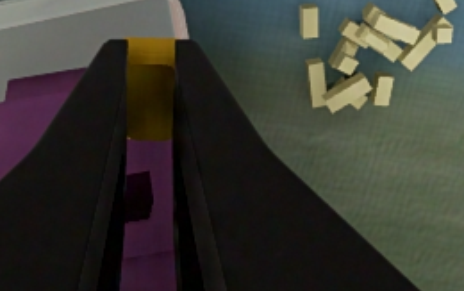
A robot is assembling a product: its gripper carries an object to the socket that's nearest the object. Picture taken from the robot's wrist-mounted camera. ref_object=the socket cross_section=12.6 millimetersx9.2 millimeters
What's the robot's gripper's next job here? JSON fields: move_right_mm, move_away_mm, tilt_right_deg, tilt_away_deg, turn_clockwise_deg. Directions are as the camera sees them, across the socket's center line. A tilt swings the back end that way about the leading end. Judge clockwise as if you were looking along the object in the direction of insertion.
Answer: {"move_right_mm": -7.1, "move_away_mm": 4.1, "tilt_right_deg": -6, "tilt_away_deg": 0, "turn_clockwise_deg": -8}
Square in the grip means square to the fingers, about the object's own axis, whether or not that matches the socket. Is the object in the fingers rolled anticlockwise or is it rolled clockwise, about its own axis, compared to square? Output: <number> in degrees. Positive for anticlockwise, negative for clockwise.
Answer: -1
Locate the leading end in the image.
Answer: x=150, y=131
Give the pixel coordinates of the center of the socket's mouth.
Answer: x=114, y=199
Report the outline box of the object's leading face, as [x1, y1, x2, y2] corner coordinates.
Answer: [122, 119, 177, 144]
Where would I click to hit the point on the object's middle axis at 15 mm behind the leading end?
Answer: x=151, y=55
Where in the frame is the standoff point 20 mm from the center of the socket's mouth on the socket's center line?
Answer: x=99, y=113
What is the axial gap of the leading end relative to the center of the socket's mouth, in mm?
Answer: 19 mm
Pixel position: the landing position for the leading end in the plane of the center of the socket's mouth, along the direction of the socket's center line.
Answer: x=160, y=212
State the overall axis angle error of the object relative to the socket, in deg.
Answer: 6 degrees
